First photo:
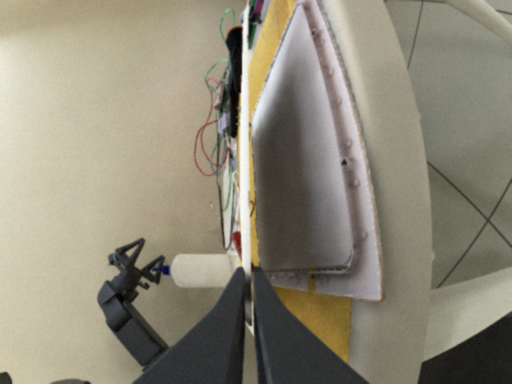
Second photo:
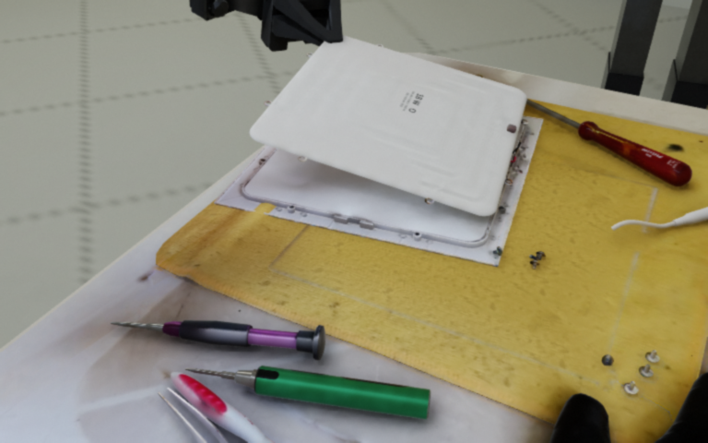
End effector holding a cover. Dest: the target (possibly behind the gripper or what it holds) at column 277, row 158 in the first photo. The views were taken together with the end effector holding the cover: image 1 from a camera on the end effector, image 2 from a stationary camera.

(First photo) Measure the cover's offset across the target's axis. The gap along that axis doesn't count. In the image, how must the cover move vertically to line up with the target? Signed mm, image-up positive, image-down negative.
+19 mm
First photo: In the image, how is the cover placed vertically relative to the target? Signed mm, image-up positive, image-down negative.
-19 mm
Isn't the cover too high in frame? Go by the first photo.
No
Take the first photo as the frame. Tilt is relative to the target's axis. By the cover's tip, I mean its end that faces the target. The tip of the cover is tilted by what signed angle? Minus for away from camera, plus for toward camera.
+10°
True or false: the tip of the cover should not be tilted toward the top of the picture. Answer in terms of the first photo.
True
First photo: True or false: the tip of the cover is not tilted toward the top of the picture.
False
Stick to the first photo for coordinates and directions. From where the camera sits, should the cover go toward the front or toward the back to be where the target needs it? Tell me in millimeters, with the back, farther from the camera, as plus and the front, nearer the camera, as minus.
+10 mm
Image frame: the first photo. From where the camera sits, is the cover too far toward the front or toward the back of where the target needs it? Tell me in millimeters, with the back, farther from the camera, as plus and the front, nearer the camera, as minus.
-10 mm
